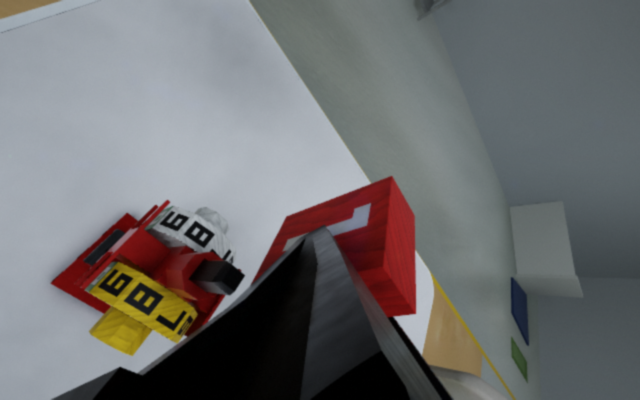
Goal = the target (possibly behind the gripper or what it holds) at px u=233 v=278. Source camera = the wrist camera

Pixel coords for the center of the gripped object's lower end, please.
(283, 267)
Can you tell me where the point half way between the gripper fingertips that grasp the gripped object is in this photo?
(334, 251)
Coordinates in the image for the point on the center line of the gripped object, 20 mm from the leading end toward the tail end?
(325, 256)
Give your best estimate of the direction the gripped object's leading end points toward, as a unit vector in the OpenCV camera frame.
[-0.80, 0.32, 0.50]
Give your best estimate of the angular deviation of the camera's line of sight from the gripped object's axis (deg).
49
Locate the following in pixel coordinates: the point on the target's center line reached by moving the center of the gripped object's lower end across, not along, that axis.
(284, 282)
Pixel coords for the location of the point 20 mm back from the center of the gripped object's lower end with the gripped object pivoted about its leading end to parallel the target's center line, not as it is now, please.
(320, 268)
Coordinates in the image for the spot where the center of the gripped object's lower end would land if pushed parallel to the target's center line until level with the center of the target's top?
(233, 266)
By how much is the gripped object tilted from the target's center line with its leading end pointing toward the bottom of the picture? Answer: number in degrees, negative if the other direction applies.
12
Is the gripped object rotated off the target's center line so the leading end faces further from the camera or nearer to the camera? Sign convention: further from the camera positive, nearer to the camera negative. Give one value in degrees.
-9
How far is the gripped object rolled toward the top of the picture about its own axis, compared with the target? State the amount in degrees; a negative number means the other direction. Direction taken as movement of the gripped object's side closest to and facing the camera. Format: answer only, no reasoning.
-1
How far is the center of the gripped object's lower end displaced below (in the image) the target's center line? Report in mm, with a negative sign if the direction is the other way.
-5.4
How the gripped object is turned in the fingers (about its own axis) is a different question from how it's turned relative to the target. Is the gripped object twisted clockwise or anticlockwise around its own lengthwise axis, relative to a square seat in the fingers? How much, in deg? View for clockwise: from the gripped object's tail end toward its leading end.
1° anticlockwise
